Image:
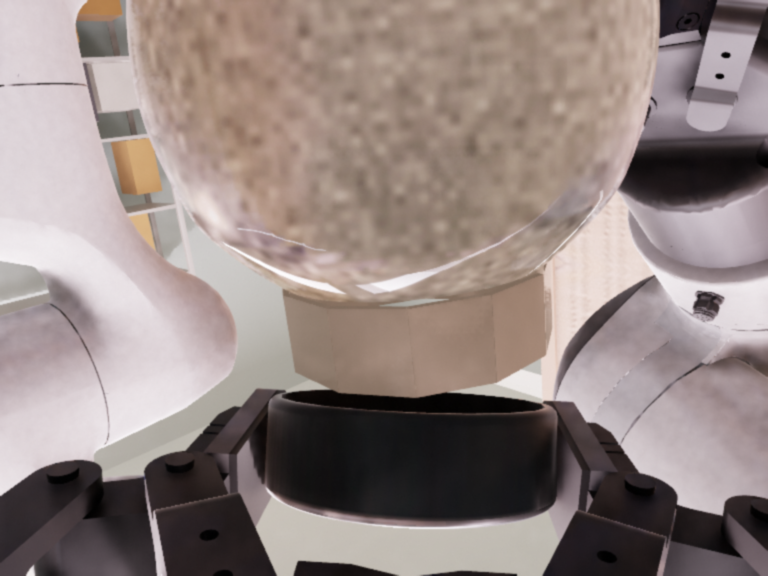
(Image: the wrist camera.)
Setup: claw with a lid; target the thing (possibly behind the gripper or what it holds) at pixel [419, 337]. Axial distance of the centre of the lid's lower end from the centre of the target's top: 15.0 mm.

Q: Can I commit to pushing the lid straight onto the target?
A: Not yet. Tilt the lid's back end 7.4° right and 22.4° to the far side, pivoting on its leading end. Shift the lid 3.2 mm right. Then slide it straight on.
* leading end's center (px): (411, 399)
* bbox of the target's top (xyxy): [292, 297, 552, 398]
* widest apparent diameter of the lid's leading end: 287 px
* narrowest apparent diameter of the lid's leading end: 24 px
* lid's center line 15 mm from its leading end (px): (409, 464)
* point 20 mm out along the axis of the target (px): (427, 416)
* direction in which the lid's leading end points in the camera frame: [0.04, -0.99, 0.10]
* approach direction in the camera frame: [-0.10, -0.95, -0.28]
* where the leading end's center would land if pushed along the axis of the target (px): (405, 339)
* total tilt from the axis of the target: 23.6°
